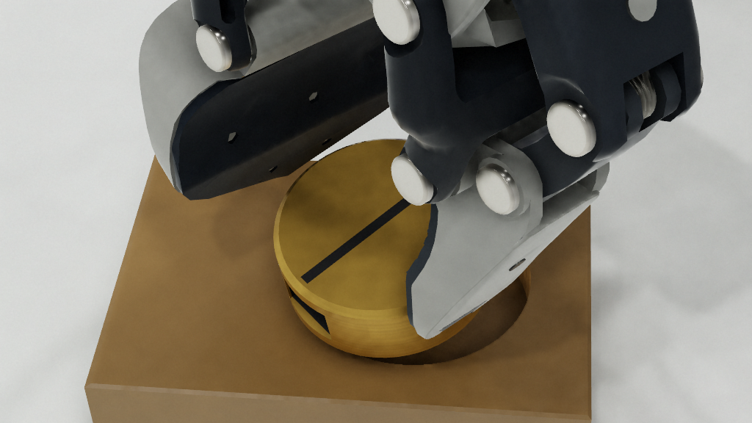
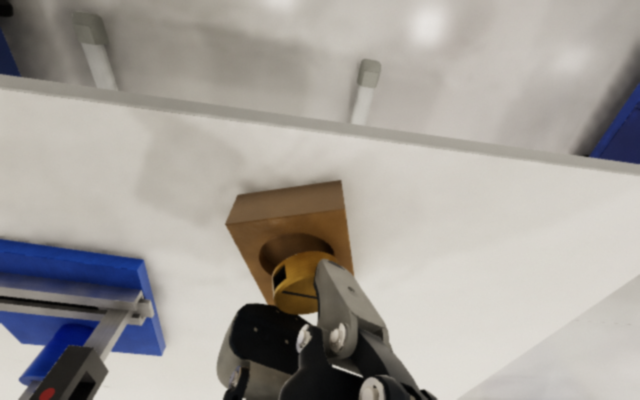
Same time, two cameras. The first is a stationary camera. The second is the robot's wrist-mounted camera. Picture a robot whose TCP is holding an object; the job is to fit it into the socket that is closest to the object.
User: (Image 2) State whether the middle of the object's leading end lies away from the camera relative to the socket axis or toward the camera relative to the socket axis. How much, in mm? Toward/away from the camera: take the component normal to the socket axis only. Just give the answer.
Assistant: 3 mm away
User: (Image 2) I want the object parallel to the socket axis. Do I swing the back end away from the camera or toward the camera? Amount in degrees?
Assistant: 2.1° toward
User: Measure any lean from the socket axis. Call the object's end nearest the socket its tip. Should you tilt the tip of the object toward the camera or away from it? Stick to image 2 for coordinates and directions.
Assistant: away
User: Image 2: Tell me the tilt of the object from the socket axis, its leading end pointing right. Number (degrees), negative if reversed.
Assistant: -12.0
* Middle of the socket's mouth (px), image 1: (413, 274)
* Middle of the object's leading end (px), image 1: (390, 268)
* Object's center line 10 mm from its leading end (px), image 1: (384, 239)
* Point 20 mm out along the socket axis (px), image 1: (412, 200)
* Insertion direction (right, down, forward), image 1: [0.02, 0.72, 0.70]
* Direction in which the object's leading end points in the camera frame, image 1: [0.13, 0.57, 0.81]
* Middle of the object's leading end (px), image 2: (306, 272)
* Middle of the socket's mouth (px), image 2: (297, 260)
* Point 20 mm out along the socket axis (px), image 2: (294, 289)
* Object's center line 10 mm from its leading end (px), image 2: (309, 287)
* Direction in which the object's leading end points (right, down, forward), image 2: [-0.21, -0.63, 0.75]
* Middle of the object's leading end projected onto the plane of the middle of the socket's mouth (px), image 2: (306, 263)
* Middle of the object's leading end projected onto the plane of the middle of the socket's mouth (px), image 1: (391, 291)
